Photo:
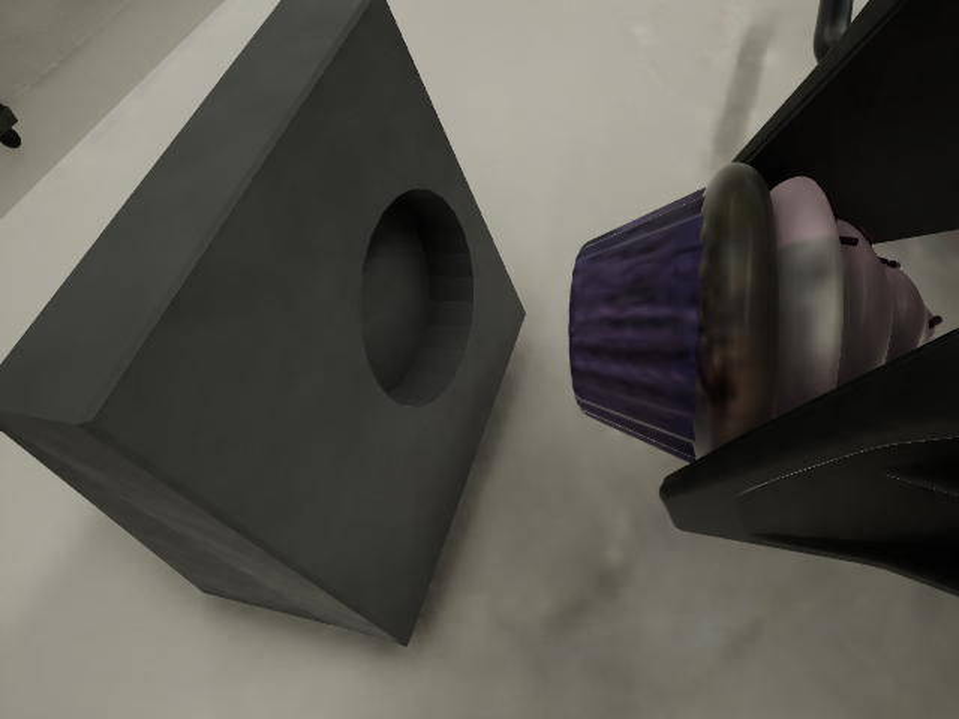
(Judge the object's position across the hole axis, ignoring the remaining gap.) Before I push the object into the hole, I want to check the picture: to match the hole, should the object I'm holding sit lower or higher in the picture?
higher
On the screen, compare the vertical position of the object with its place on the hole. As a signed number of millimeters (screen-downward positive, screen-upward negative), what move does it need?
-4 mm
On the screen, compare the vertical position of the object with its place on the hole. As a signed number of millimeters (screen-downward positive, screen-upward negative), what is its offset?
+4 mm
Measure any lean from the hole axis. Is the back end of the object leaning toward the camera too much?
No
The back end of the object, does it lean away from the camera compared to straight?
Yes
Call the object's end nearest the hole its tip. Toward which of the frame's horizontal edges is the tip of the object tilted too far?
Toward the bottom edge
